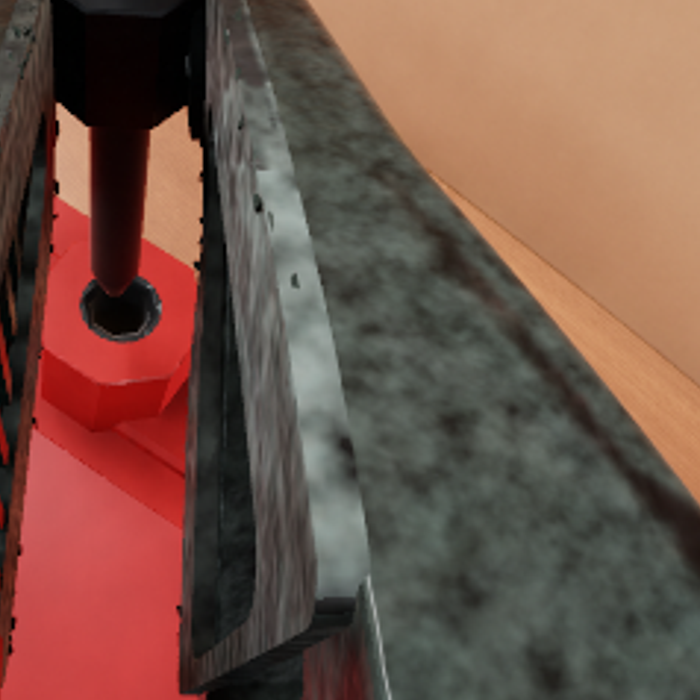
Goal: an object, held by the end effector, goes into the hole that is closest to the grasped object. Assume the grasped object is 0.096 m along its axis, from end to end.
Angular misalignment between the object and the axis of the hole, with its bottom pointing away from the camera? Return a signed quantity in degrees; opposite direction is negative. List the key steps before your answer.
If it were straight, the object would be seen about 30° from end-on
It's seen about 29° from end-on
Its top leans 30 - 29 = 1° nearer to the camera, so its bottom points further from the camera
So: 1
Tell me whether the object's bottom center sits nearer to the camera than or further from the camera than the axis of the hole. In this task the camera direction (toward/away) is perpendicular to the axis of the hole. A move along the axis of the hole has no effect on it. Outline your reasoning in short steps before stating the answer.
Bottom at (114, 288), hole at (120, 306)
Gap along the axis ≈ 8.0 mm
Pushed straight in, it lands at (108, 318)
Its miss has a component of 13.7 px nearer to the camera
Scale that way ≈ 6.63 px/mm
Offset = 13.7 / 6.63 = 2.1 mm
So: nearer
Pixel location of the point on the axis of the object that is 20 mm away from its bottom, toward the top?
(117, 196)
